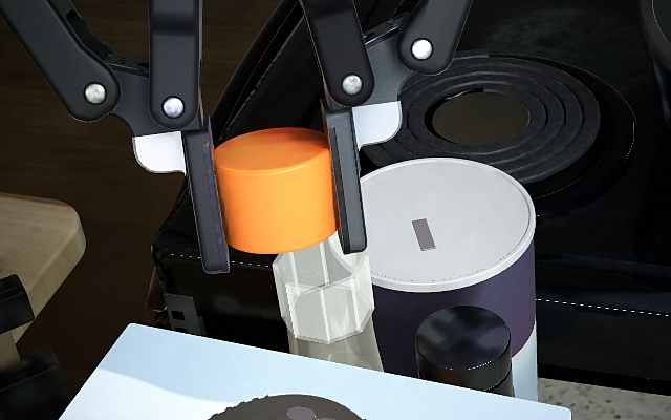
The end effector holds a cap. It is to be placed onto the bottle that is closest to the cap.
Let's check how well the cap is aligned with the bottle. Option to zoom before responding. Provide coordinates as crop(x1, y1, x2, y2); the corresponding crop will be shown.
crop(190, 150, 430, 390)
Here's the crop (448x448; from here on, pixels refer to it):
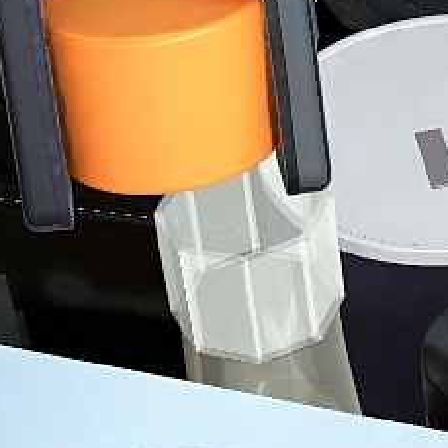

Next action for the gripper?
Tilt the cap's rear end 13° towards the camera, pivoting on its lower end. Shift the cap 8.5 mm right and 1.8 mm away from the camera. Then slide it straight on.
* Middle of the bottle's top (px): (242, 204)
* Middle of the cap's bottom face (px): (172, 149)
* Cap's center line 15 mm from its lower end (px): (158, 48)
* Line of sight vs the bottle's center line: 51°
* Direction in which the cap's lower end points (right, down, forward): [0.11, 0.91, 0.39]
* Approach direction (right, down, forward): [0.11, 0.80, 0.59]
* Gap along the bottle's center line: 13.2 mm
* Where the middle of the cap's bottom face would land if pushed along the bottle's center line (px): (184, 222)
